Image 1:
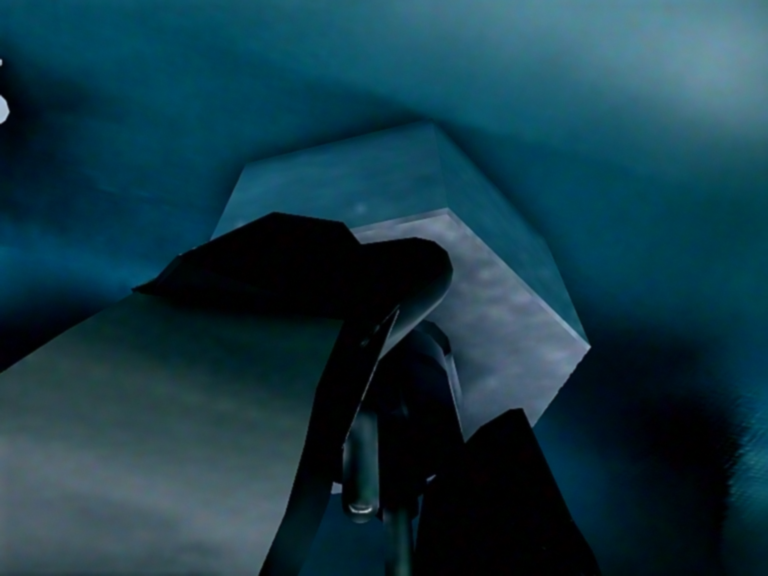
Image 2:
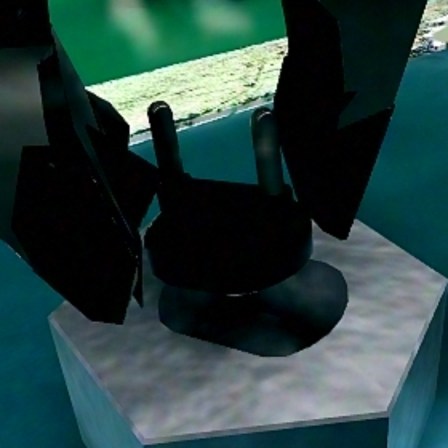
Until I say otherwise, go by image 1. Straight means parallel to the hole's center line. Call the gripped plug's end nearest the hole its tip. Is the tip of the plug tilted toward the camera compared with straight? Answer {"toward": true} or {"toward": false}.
{"toward": false}
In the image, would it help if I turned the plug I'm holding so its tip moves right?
Yes
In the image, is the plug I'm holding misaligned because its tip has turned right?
No
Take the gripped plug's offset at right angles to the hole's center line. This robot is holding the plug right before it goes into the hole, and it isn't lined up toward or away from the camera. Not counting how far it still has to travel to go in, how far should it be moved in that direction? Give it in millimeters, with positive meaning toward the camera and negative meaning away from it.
-4.8 mm
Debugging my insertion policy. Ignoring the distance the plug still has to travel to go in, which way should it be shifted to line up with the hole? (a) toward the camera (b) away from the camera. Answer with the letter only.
b
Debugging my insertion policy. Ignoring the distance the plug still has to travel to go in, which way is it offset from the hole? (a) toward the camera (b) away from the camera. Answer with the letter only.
a
